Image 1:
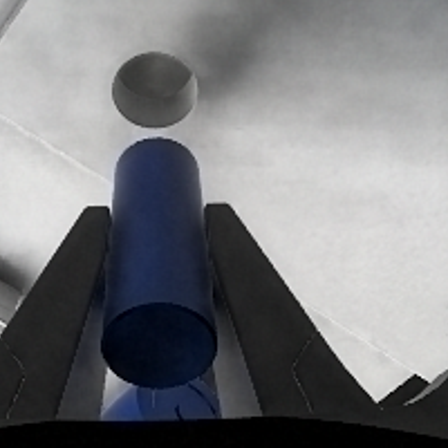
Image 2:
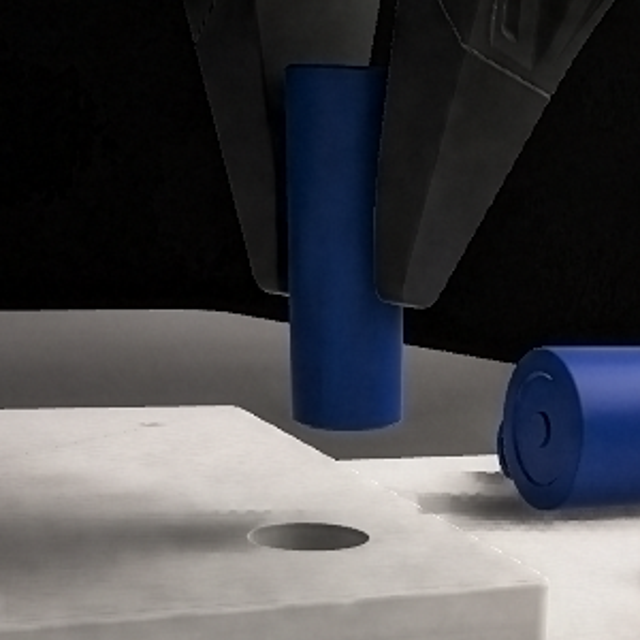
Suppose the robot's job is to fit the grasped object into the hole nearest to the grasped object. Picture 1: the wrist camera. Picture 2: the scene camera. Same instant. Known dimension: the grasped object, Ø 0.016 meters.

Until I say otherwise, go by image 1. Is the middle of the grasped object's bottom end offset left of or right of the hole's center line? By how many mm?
0 mm
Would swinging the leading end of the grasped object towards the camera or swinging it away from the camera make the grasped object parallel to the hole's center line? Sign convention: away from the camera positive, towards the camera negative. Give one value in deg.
-3
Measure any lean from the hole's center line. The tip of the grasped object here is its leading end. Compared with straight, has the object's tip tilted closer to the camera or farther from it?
Farther from the camera.
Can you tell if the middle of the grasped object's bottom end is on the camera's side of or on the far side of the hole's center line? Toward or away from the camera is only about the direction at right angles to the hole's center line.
Far side
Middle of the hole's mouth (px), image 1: (154, 91)
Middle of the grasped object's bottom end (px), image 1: (156, 174)
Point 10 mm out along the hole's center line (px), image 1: (154, 114)
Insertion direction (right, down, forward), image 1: [0.04, -0.57, 0.82]
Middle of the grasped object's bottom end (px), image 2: (347, 420)
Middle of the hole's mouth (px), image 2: (308, 535)
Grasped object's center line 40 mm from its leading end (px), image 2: (345, 135)
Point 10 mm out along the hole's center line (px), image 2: (310, 466)
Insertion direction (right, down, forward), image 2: [-0.06, 0.97, 0.23]
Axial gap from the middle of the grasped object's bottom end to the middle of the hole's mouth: 15 mm
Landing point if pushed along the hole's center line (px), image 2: (344, 523)
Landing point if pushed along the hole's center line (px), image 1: (156, 134)
